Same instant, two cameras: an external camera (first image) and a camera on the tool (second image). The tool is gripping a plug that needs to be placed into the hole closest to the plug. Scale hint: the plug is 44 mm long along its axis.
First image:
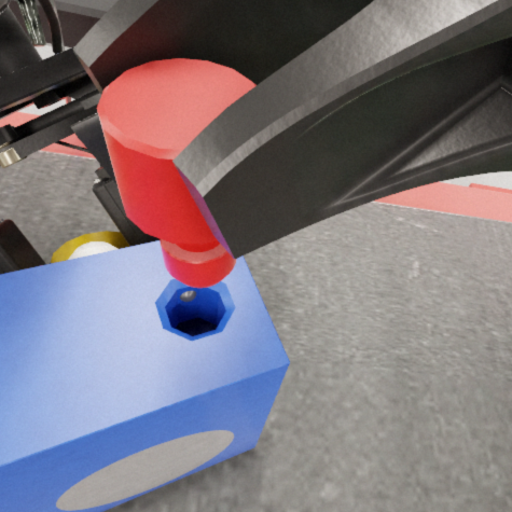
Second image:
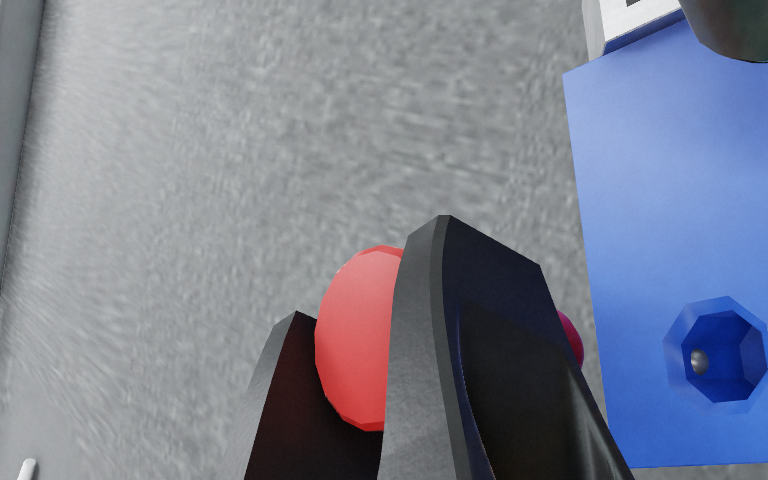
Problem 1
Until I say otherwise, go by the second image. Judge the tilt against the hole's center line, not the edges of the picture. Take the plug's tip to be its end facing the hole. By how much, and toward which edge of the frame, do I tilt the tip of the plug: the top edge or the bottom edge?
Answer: 3.3° toward the top edge

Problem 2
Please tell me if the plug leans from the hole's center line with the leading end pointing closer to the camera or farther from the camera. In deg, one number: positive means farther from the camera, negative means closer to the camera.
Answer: +4.0

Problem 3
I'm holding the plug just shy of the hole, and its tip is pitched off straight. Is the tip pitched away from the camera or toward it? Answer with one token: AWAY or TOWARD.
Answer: AWAY

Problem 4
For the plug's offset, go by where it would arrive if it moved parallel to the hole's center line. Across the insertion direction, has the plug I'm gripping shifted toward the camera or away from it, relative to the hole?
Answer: It has shifted away from the camera.

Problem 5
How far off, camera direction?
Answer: 10 mm too far from the camera.
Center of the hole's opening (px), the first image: (195, 305)
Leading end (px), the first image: (201, 266)
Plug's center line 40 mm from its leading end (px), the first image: (188, 121)
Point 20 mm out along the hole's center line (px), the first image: (196, 269)
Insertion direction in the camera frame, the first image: [-0.21, 0.56, 0.80]
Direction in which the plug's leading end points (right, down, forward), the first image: [-0.13, 0.61, 0.78]
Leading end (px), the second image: (555, 354)
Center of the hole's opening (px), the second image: (716, 356)
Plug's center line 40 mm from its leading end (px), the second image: (389, 338)
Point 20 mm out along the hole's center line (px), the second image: (654, 356)
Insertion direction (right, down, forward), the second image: [0.77, 0.08, 0.63]
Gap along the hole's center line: 36 mm
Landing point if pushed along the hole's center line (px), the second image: (672, 354)
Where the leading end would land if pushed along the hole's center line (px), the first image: (200, 333)

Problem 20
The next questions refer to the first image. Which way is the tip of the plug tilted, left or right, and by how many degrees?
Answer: Right, 4.0 degrees

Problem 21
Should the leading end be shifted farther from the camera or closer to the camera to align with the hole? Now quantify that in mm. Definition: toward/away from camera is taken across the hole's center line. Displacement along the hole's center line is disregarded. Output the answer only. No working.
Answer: Farther, 9 mm

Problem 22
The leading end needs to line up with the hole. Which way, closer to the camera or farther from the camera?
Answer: Farther
